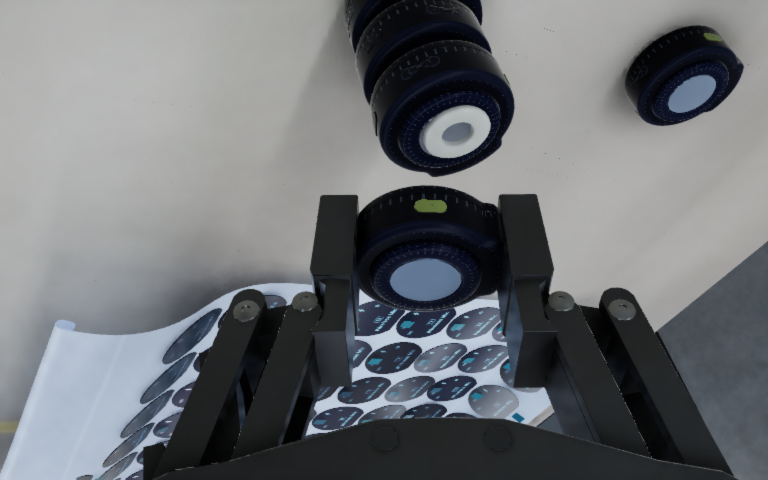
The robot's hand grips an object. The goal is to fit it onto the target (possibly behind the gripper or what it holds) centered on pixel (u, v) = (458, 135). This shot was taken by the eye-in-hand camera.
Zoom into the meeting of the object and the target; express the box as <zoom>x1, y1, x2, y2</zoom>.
<zoom>290, 80, 530, 320</zoom>
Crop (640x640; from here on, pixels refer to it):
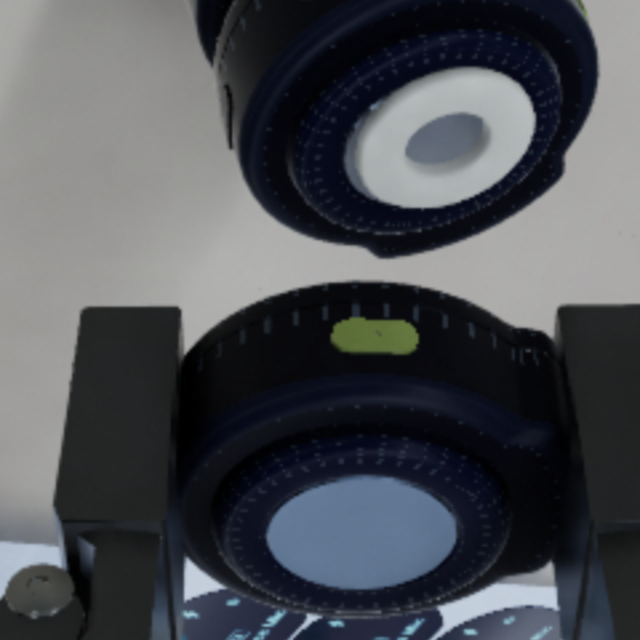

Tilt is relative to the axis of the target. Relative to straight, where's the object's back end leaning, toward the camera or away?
It's leaning toward the camera.

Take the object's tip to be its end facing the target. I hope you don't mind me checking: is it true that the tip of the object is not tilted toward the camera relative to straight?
Yes

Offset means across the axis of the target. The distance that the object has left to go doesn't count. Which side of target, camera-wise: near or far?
Far.

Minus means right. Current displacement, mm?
12.6 mm

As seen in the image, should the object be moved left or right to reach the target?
Right

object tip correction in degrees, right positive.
-13

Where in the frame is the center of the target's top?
[448, 147]

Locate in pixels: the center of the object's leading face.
[369, 406]

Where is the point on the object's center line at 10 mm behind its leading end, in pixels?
[373, 512]

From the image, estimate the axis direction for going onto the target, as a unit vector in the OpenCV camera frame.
[-0.23, -0.79, 0.57]

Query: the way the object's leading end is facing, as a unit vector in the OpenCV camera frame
[0.01, -0.78, 0.62]

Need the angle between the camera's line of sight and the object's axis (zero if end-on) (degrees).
51

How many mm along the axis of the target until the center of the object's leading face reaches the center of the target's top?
14.4 mm
